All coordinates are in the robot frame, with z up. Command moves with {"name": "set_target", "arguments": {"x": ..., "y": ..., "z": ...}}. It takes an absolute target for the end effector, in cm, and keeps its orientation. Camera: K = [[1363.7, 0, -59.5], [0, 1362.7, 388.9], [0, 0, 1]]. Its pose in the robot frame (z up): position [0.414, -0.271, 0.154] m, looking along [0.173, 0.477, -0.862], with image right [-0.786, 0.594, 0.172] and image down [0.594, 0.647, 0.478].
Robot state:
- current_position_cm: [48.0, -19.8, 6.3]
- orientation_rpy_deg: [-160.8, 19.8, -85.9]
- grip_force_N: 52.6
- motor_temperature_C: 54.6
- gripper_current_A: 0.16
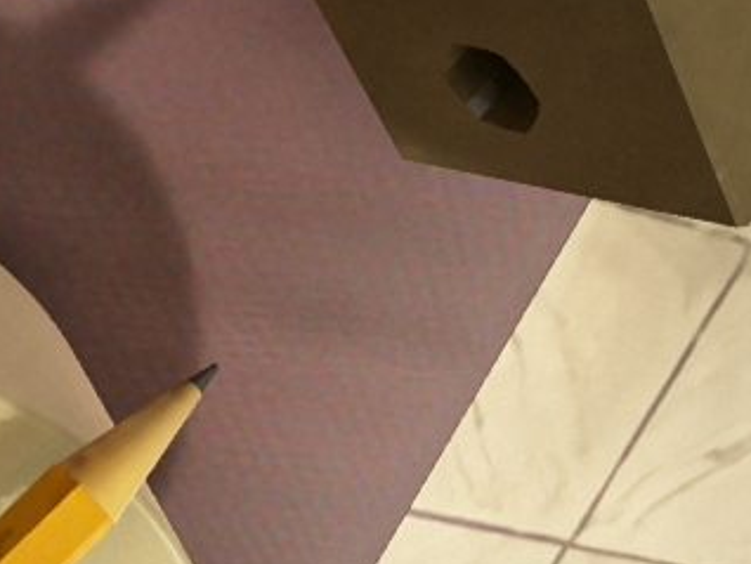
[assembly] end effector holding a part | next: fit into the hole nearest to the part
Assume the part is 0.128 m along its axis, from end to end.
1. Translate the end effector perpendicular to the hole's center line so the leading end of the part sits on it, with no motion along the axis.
{"name": "set_target", "arguments": {"x": 47.9, "y": -20.0, "z": 6.6}}
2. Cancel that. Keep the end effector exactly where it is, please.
{"name": "set_target", "arguments": {"x": 48.0, "y": -19.8, "z": 6.3}}
